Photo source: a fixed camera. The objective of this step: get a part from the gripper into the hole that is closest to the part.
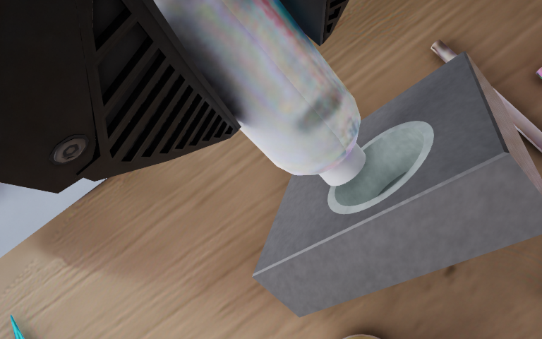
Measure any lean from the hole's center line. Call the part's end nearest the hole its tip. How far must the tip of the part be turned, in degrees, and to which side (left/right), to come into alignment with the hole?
2 degrees, right
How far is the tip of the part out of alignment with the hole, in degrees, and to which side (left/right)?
2 degrees, left
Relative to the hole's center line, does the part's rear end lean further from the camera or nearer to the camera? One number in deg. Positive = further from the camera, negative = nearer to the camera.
-10
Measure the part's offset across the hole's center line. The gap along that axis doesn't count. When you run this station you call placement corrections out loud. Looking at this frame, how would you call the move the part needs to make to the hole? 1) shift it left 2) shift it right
2
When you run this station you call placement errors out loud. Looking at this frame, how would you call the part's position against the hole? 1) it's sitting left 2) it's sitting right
1
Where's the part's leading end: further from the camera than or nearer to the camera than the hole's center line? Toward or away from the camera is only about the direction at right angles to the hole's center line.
Further
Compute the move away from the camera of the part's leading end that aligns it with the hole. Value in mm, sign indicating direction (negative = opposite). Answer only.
-7.1
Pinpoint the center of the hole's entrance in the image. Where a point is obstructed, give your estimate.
[376, 165]
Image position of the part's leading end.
[344, 167]
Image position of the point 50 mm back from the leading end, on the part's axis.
[240, 48]
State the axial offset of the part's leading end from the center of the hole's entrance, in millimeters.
3.5 mm
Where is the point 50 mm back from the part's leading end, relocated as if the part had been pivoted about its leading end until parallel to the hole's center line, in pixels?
[234, 50]
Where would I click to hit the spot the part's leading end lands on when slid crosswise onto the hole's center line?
[368, 157]
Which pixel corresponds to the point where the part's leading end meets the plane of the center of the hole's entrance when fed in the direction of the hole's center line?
[351, 174]
